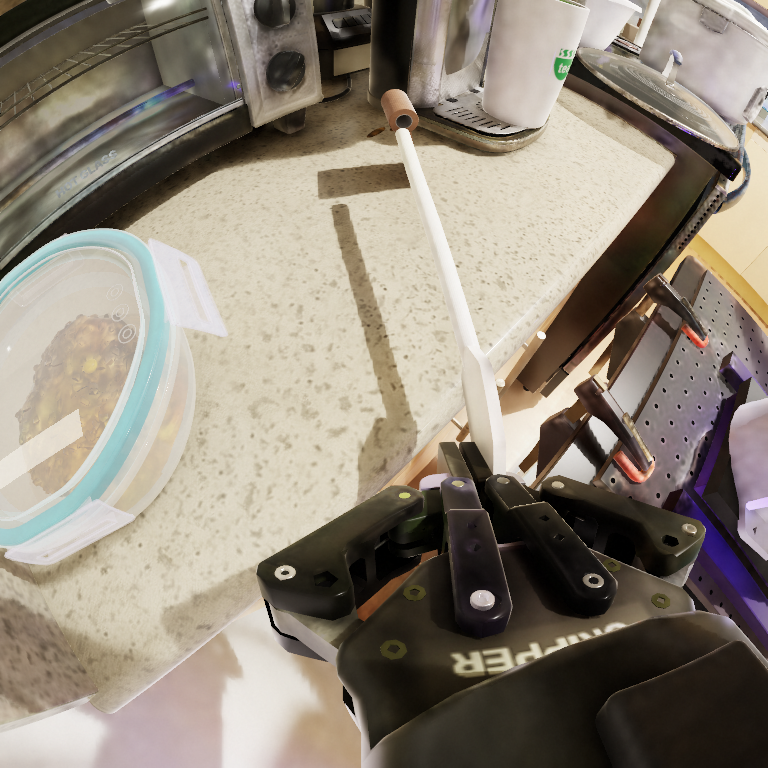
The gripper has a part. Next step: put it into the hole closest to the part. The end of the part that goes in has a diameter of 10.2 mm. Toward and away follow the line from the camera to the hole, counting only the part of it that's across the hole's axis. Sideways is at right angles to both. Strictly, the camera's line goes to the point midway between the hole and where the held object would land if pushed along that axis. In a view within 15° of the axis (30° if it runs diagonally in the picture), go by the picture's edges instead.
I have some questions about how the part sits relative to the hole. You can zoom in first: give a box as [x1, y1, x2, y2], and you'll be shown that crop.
[360, 90, 460, 190]
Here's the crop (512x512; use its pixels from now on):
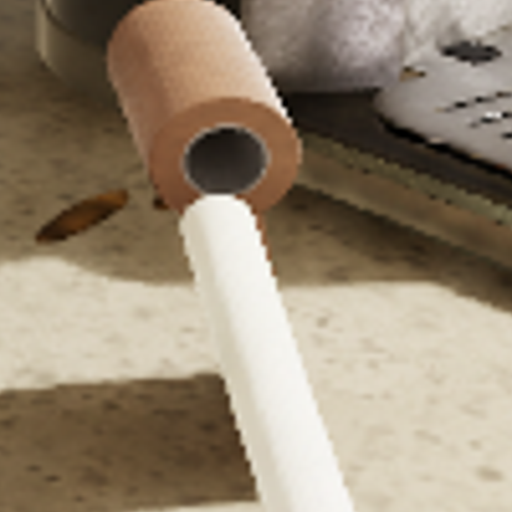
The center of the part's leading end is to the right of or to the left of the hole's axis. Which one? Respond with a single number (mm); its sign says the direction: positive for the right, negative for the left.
-4.5
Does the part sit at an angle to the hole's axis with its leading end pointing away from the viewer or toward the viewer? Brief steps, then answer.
Leading end at [215, 218]
50 mm back along its center line: [274, 440]
If it were straight, that would be at [291, 405]
The difference has a component of 28.6 px away from the viewer
At about 6.42 px/mm, that's 28.6 / 6.42 = 4.5 mm
Its rear end leans asin(4.5 / 50) = 5° that way, so its leading end points toward the viewer
Answer: Toward
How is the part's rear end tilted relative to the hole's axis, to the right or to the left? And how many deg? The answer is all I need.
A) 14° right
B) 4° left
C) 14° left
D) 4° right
B
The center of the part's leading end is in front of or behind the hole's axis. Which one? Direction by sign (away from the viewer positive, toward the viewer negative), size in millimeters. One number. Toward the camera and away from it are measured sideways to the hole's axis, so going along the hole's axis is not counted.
2.8
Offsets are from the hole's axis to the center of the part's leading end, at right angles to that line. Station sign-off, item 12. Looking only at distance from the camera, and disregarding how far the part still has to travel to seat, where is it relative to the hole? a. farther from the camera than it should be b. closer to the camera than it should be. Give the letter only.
a
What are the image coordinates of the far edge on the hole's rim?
[238, 192]
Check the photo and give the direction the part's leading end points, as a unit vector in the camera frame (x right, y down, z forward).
[-0.12, -0.94, 0.31]
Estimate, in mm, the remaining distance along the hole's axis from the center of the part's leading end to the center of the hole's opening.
10.0 mm
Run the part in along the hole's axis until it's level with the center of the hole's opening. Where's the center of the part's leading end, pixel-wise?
[202, 187]
